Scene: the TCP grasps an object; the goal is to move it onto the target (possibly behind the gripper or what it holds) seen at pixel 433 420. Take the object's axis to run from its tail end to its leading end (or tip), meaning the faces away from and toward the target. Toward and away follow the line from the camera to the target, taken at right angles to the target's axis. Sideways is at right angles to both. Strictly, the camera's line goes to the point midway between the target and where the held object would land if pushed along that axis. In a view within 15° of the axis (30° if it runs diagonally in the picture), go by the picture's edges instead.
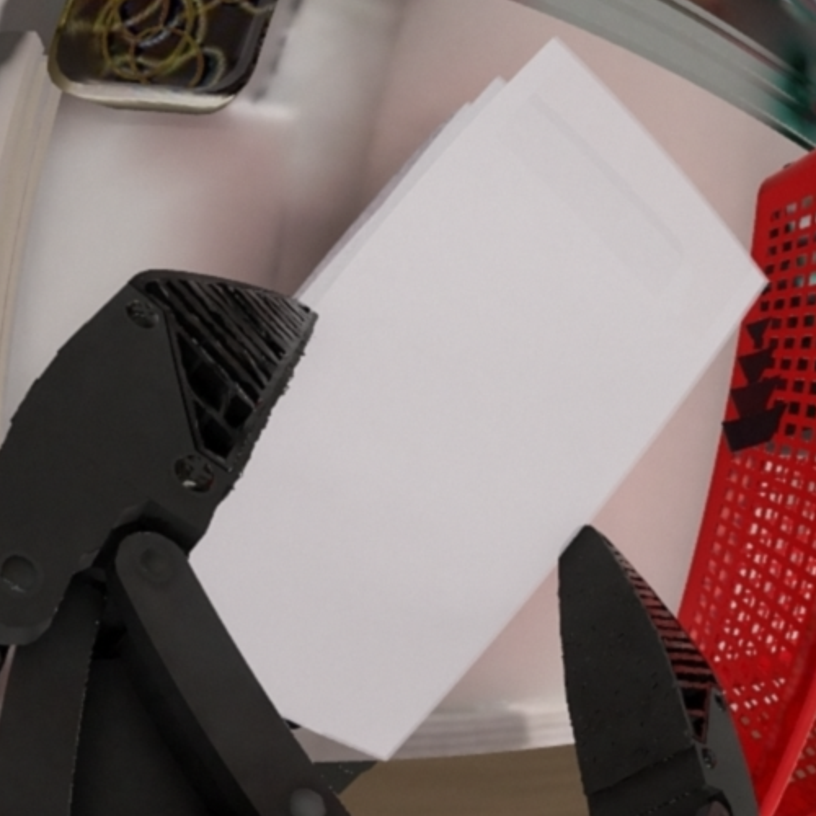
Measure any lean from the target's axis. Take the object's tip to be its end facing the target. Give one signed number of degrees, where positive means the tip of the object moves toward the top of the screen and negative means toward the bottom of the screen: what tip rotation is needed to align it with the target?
-6
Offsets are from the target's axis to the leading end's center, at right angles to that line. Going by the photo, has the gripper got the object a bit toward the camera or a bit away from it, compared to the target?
A bit toward the camera, 0.9 mm.
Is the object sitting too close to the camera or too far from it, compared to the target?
Too close
